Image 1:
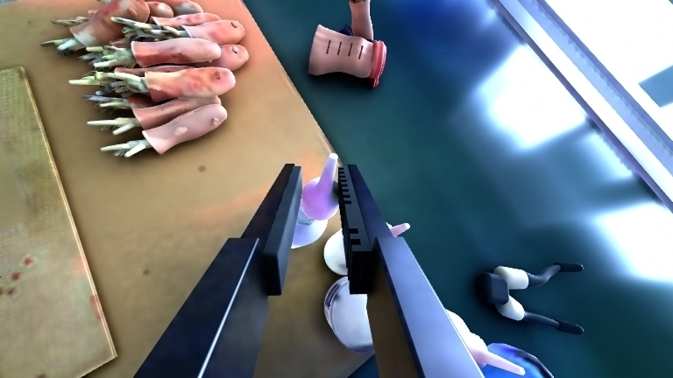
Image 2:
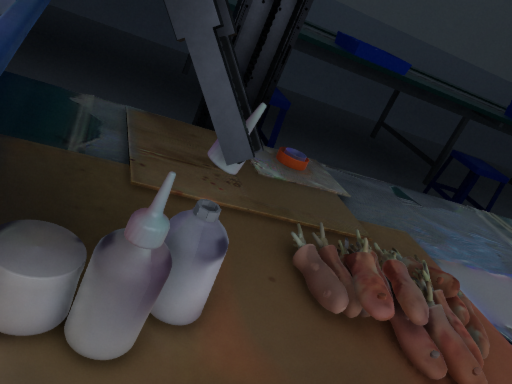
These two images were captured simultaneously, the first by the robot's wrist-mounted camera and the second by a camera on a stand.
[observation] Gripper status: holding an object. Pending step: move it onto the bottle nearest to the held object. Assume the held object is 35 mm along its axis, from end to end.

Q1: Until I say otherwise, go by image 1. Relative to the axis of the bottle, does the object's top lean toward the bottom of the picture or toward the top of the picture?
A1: Up
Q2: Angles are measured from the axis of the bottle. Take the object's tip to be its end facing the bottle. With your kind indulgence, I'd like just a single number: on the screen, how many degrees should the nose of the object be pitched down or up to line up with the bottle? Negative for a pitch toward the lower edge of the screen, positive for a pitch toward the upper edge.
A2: +13°
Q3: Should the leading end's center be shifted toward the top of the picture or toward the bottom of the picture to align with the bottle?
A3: Up
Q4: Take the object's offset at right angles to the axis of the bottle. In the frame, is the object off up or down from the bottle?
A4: down
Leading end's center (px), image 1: [319, 204]
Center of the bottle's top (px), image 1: [305, 211]
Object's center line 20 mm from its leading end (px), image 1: [325, 180]
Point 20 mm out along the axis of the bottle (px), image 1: [308, 202]
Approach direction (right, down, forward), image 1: [-0.19, 0.30, 0.93]
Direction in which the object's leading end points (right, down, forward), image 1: [-0.18, 0.50, 0.85]
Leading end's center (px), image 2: [221, 163]
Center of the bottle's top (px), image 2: [209, 205]
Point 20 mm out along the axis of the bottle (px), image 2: [223, 171]
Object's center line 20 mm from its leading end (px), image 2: [245, 130]
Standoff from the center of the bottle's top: 24.5 mm
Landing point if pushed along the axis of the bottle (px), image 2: [203, 207]
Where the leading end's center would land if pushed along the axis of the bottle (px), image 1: [313, 214]
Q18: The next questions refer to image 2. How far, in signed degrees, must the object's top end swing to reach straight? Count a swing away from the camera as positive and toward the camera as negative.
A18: +2°
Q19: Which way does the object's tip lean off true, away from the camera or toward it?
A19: Away
